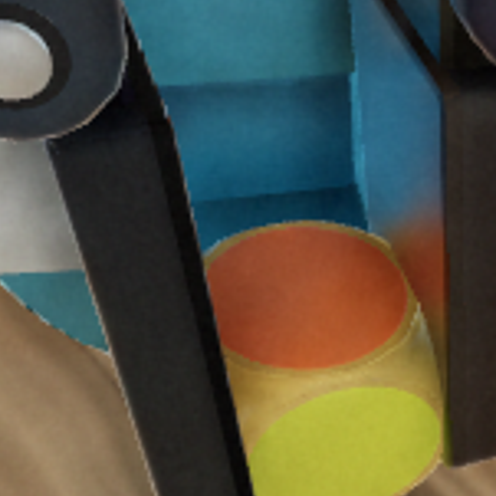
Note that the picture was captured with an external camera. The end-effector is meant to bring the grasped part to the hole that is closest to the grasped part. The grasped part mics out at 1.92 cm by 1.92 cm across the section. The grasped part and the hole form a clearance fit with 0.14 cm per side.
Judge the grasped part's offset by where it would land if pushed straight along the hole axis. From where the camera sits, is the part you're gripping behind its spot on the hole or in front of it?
In front
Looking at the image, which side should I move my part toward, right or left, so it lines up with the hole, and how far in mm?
Right, 2.2 mm
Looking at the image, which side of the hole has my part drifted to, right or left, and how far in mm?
Left, 2.2 mm
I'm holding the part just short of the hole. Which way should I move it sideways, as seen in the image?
Right.
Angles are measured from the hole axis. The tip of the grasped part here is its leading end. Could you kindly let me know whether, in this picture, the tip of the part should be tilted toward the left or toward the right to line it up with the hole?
The tip should be tilted toward the right.
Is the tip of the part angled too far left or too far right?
Too far left
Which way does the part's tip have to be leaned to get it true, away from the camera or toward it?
Away
